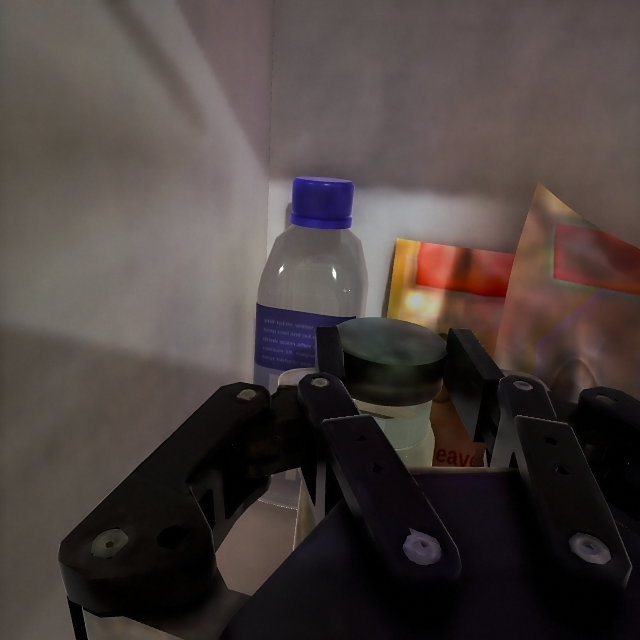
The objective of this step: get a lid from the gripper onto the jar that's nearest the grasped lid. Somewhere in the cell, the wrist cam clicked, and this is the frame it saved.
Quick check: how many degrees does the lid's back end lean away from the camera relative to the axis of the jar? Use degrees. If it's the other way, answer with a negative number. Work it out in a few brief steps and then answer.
Leading end at (382, 376)
10 mm back along its center line: (386, 352)
If it were straight, that would be at (385, 352)
The difference has a component of 0.1 px away from the camera
At about 1.07 px/mm, that's 0.1 / 1.07 = 0.1 mm
Its back end leans asin(0.1 / 10) = 1° that way, so its leading end points toward the camera
=> 1
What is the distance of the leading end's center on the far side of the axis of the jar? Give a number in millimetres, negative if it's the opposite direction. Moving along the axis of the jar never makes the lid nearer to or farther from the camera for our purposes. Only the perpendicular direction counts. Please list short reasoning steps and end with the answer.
Leading end at (382, 376), jar at (380, 392)
Gap along the axis ≈ 6.1 mm
Pushed straight on, it lands at (380, 390)
Its miss has a component of 2.5 px away from the camera
Scale that way ≈ 1.25 px/mm
Offset = 2.5 / 1.25 = 2.0 mm
=> 2.0
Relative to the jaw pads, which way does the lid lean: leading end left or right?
Left
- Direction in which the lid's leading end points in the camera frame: [-0.08, 0.94, 0.34]
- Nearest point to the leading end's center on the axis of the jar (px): (382, 378)
